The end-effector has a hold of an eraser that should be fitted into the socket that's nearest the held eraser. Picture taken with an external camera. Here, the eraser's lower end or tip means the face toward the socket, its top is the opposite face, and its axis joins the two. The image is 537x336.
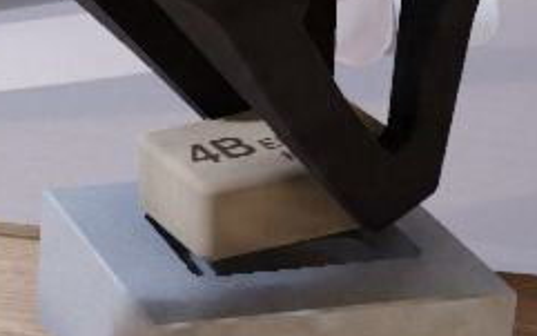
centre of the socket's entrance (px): (282, 233)
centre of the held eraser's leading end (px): (272, 212)
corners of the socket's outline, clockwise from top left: (140, 211), (361, 192), (427, 255), (196, 278)
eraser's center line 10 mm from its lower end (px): (273, 157)
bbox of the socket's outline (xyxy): [140, 192, 427, 278]
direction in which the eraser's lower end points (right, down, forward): [0.04, 0.90, 0.42]
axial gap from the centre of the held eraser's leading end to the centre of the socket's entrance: 2.7 mm
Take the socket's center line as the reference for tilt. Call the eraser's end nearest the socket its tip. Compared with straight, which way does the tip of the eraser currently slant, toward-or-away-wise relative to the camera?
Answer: Away from the camera
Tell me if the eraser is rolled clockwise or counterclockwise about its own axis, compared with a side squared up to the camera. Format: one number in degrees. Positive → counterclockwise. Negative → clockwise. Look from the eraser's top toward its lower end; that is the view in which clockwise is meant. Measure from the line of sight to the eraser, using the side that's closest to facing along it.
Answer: 29
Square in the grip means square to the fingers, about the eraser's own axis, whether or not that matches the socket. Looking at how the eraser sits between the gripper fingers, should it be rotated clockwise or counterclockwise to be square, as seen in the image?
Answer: Counterclockwise
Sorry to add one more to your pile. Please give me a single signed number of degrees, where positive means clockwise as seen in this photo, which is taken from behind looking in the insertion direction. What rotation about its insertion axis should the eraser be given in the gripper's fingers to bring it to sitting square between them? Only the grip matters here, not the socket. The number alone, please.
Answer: -10
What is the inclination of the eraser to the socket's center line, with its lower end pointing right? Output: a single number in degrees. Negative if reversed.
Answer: 4
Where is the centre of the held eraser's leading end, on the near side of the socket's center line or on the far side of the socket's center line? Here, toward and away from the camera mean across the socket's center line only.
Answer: far side
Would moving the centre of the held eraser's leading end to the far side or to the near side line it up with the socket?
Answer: near side
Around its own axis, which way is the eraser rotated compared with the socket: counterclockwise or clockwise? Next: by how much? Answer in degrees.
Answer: 6° counterclockwise
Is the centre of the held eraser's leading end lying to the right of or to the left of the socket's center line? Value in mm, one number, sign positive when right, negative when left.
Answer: -1.9
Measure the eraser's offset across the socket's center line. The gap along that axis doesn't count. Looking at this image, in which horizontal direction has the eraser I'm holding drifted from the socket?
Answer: To the left.
